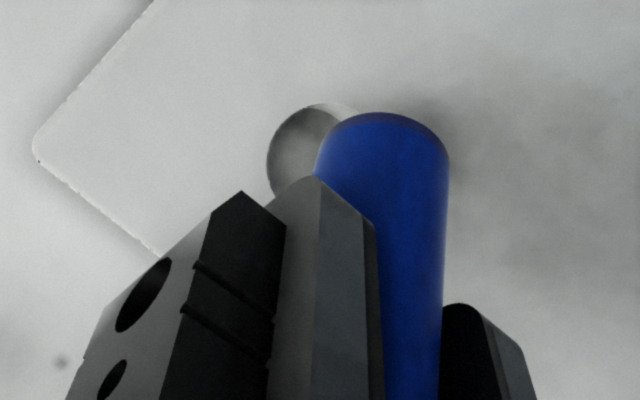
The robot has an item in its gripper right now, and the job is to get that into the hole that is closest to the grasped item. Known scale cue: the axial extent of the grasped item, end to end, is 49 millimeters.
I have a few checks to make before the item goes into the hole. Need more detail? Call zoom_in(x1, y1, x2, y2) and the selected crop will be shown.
zoom_in(170, 0, 480, 310)
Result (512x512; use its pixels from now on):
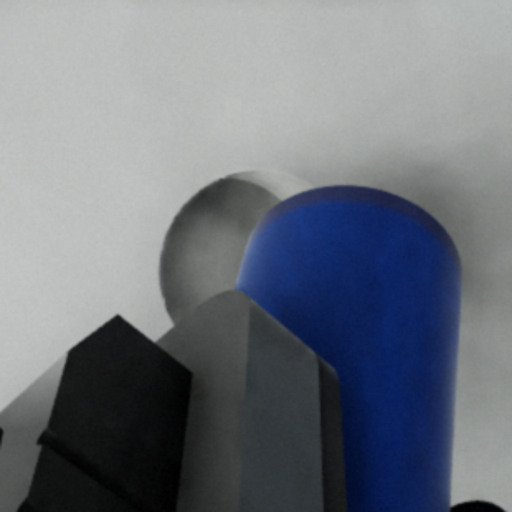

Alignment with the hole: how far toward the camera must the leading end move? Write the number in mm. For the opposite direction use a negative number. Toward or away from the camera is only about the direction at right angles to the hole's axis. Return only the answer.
+4

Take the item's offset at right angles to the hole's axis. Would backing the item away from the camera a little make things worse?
Yes

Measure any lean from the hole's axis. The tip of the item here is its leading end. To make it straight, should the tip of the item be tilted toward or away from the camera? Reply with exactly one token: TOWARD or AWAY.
TOWARD

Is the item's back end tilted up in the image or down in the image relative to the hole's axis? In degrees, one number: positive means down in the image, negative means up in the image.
+41
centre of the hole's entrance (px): x=258, y=271
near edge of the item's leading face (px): x=249, y=235
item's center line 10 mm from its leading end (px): x=336, y=364
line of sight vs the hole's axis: 14°
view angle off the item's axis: 41°
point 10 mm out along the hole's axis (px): x=289, y=277
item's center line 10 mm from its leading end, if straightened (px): x=400, y=276
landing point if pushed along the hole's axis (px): x=303, y=263
